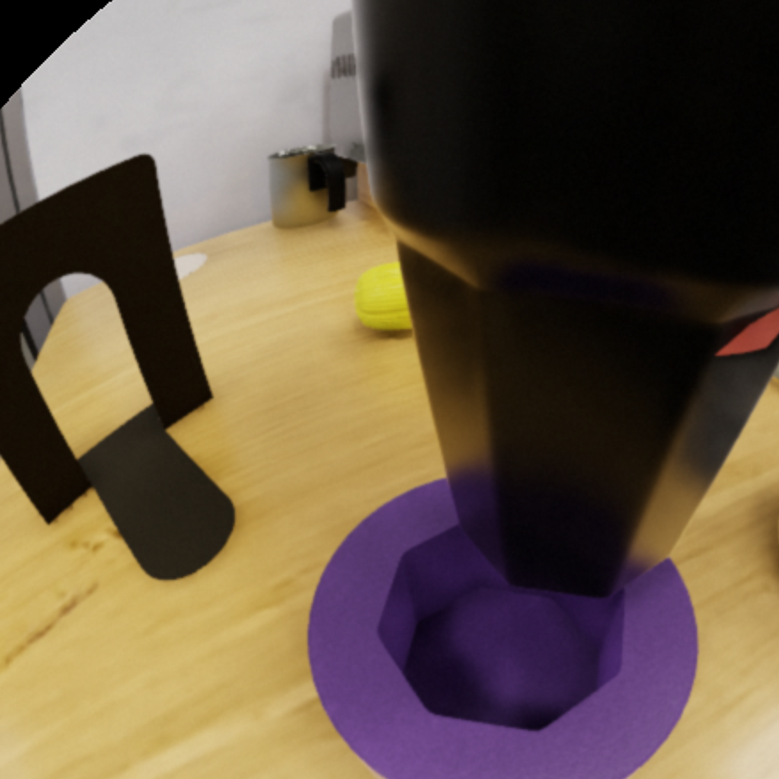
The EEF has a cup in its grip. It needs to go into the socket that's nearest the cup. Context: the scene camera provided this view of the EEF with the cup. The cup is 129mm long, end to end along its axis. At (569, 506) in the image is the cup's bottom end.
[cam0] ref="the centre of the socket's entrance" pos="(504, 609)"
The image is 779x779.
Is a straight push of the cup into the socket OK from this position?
No. Swing the cup's back end 3° to the right and 3° away from the viewer, pivoting on its bottom. Shift the cup 12.1 mm to the left and 19.0 mm toward the viewer. Then slide it straight in.

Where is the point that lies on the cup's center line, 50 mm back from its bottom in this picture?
(596, 323)

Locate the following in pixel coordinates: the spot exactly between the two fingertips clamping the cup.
(657, 27)

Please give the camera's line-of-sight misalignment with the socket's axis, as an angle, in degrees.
32°

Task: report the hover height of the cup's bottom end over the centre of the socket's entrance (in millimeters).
19.9 mm

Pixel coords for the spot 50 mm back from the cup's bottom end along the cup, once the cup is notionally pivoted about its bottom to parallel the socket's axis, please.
(609, 319)

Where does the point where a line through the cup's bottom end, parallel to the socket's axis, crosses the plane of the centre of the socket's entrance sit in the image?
(559, 556)

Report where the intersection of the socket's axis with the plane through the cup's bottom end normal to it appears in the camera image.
(508, 561)
